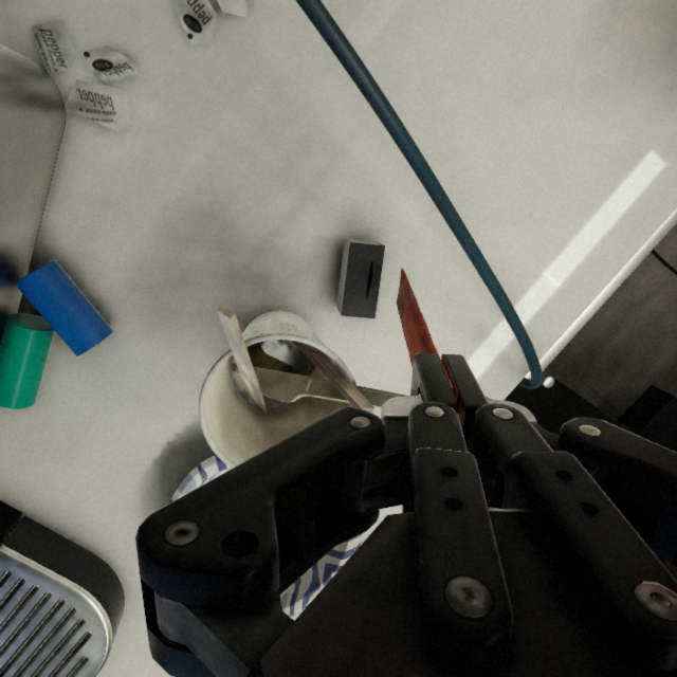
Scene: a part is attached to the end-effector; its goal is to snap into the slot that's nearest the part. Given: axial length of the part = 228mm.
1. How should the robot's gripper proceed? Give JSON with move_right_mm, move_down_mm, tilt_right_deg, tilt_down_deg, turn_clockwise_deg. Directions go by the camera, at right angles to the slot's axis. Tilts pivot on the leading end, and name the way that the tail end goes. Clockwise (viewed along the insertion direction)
{"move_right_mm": -20.3, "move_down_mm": -3.3, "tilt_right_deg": 10, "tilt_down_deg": 1, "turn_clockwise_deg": 0}
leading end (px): (399, 285)
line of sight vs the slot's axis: 14 degrees

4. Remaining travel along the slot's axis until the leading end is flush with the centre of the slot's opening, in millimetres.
Unclear when looking along the axis: about 0 to 29 mm. A side view would help.
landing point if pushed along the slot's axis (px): (398, 284)
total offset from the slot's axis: 20.5 mm
